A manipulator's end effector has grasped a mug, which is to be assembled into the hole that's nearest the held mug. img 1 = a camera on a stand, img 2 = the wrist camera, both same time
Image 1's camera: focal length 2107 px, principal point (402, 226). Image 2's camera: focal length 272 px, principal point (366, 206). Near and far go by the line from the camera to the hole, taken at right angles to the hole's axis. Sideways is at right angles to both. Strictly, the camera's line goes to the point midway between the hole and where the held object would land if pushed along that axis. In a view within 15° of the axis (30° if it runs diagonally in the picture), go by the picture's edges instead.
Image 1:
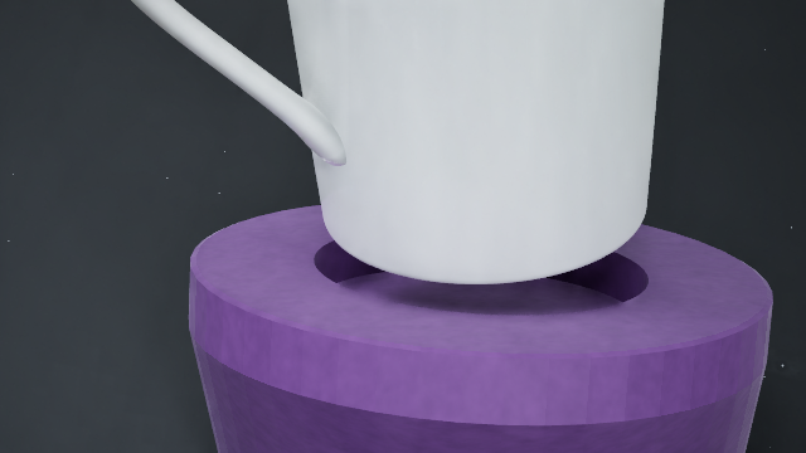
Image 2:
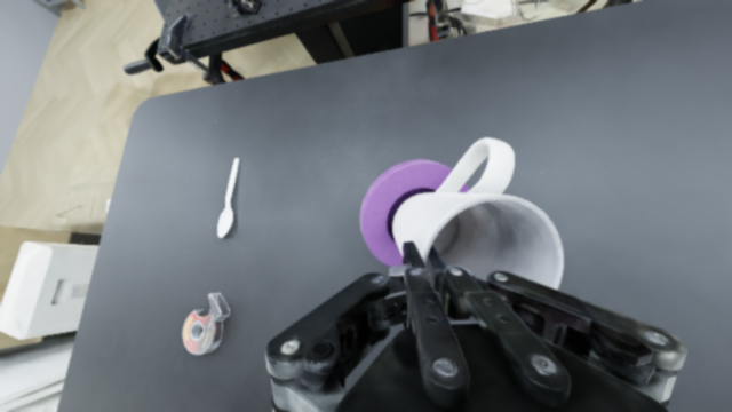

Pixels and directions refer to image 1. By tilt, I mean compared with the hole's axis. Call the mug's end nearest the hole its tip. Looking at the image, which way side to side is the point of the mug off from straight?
Right
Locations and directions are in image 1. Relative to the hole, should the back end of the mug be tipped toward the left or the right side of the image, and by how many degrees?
Toward the right side, 5 degrees
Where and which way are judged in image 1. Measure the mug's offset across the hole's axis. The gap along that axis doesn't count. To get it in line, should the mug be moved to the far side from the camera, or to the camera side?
To the camera side, 3.3 mm.
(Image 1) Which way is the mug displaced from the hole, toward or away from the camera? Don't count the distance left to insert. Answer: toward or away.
away
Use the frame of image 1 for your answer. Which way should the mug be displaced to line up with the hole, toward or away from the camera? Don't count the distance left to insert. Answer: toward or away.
toward
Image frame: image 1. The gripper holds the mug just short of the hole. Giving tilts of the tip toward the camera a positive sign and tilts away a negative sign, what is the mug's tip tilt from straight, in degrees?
-13°
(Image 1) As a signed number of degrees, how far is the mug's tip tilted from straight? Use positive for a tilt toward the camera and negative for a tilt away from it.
-13°
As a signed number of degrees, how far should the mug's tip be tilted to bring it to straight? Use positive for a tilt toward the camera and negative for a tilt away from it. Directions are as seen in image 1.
+13°
